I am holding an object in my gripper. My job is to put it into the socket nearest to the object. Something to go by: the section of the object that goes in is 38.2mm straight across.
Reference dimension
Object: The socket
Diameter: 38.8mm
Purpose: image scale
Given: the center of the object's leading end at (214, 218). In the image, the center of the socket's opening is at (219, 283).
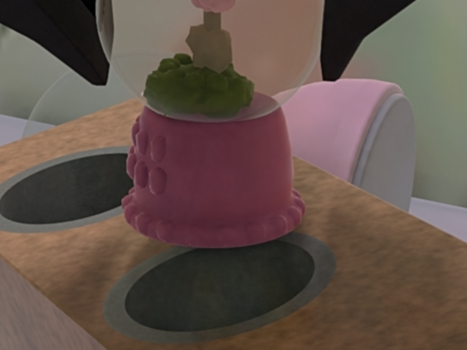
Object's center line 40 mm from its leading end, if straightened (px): (168, 35)
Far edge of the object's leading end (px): (205, 188)
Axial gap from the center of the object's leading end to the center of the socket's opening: 7.1 mm
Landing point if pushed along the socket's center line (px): (221, 248)
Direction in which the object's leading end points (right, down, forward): [-0.04, 0.91, 0.41]
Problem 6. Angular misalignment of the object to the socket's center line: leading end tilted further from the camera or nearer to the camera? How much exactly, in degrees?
Nearer, 3 degrees
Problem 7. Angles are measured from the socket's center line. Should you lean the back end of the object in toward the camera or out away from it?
toward
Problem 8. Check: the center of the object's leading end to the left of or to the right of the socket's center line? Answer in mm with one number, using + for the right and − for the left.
+2.0
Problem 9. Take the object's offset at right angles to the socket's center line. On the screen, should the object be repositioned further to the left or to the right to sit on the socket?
It should be repositioned further to the left.
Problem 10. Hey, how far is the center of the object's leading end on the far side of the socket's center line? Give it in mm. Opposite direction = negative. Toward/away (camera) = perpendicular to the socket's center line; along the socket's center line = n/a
+16.3
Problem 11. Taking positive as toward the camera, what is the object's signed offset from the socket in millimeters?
-16.3 mm
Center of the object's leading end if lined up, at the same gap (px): (212, 251)
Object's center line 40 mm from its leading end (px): (212, 27)
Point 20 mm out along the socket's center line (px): (197, 193)
